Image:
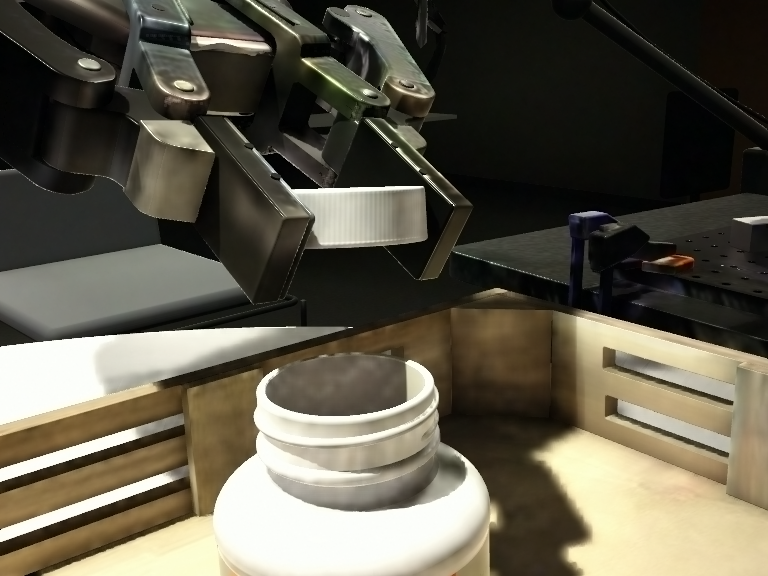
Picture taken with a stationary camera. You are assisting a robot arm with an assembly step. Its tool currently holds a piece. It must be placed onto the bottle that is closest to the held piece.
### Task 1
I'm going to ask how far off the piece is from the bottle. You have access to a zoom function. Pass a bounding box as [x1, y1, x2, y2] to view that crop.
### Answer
[120, 90, 530, 500]
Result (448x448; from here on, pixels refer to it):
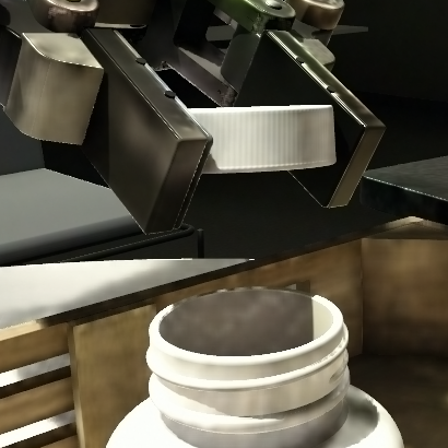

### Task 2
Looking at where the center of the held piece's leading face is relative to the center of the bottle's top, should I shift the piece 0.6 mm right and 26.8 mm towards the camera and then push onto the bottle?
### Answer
No. Swing the piece's top 8.9° towards the camera, pivoting on its lower end. Then make that move, and slide it straight on.

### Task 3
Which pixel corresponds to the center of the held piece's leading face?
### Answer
(235, 165)

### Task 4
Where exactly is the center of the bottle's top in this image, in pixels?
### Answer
(246, 319)

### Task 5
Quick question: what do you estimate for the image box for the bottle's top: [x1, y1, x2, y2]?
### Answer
[148, 286, 343, 359]

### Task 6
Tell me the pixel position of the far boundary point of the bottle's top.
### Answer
(244, 286)

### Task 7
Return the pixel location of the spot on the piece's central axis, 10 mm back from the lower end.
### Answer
(233, 115)

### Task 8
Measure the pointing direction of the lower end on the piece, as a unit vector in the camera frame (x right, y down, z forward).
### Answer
[0.03, 0.99, 0.12]

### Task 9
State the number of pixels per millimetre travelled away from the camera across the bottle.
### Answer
2.1

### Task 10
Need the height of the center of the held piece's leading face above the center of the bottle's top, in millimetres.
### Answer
22.2

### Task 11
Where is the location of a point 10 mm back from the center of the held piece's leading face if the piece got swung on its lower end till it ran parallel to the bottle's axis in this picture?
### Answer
(233, 116)

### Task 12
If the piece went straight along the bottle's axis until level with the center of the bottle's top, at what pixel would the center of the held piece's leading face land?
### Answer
(240, 270)

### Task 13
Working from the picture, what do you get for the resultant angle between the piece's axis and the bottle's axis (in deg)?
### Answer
8.9
